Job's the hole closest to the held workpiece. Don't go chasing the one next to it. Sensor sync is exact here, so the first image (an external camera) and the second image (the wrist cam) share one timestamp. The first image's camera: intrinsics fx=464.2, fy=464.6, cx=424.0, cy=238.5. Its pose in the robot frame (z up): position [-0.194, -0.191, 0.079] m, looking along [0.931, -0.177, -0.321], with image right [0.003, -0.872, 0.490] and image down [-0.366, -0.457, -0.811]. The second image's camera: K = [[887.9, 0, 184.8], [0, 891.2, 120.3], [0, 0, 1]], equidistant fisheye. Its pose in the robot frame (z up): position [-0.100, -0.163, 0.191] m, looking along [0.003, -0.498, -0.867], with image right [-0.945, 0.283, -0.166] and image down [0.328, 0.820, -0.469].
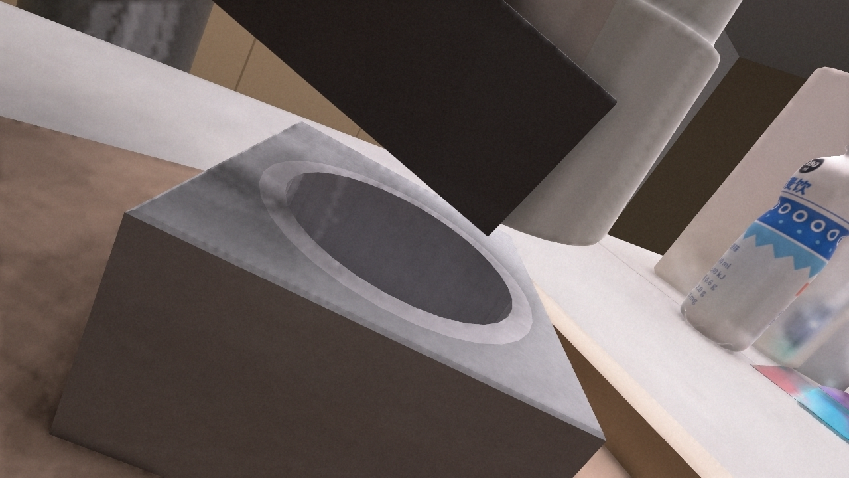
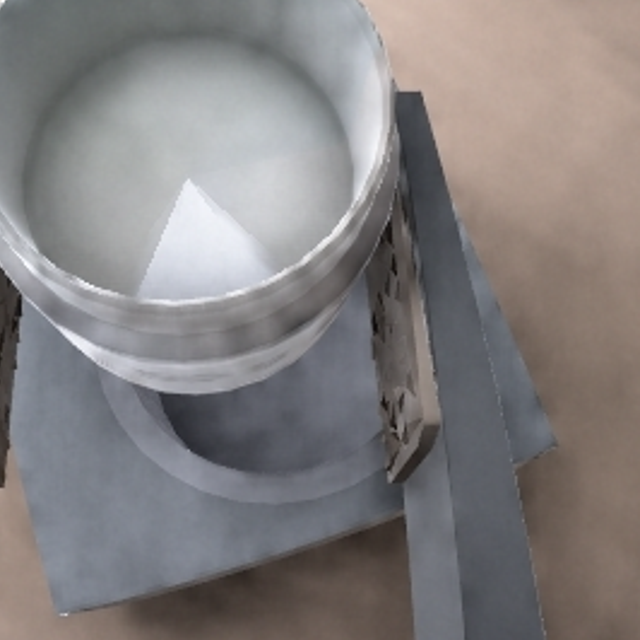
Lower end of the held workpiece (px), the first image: x=495, y=182
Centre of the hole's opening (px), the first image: x=405, y=239
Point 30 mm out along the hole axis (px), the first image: x=480, y=111
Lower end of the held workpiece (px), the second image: x=195, y=232
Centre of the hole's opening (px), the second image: x=273, y=317
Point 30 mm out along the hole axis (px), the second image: x=256, y=259
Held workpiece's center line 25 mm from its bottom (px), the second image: x=187, y=176
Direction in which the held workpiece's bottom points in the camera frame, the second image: [0.05, 0.40, 0.92]
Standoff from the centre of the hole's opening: 19 mm
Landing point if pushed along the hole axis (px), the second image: x=211, y=270
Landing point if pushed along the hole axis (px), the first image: x=451, y=250
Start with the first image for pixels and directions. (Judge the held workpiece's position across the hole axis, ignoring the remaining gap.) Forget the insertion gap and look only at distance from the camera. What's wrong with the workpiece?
Too far from the camera.
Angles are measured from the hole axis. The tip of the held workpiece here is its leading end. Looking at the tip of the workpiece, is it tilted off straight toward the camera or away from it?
Away
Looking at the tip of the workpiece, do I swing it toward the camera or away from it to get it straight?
Toward
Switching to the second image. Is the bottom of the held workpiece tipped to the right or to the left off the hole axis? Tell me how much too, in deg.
5 degrees left
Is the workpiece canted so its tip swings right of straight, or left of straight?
Left
